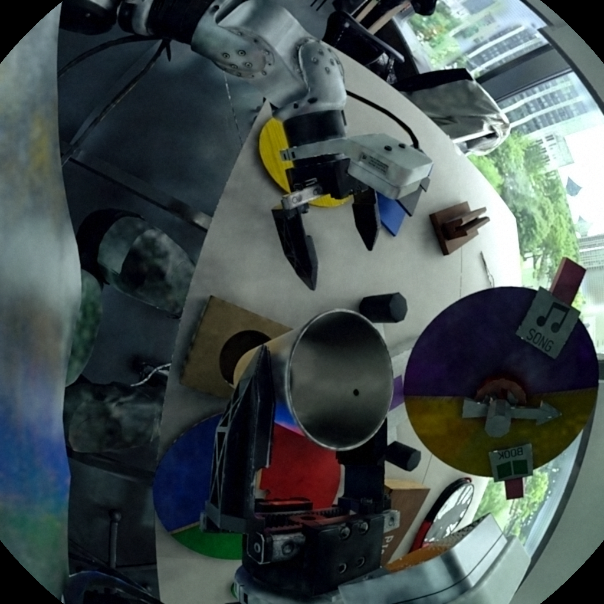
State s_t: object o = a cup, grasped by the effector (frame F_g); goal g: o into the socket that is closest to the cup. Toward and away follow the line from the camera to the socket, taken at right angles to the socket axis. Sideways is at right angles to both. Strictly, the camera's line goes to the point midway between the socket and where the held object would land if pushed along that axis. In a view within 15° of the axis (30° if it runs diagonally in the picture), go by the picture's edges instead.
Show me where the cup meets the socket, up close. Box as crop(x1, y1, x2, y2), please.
crop(150, 260, 380, 490)
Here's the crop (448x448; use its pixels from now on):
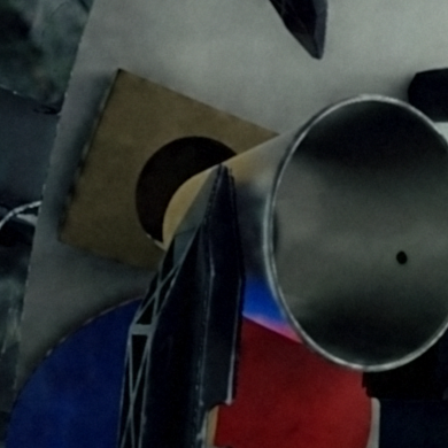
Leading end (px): x=222, y=233
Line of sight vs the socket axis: 18.2°
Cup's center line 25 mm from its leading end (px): x=258, y=233
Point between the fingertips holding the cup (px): x=315, y=200
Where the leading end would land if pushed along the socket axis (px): x=192, y=213
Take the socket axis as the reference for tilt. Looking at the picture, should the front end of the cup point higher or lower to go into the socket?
higher
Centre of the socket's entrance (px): x=195, y=197
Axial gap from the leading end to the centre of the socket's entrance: 38.5 mm
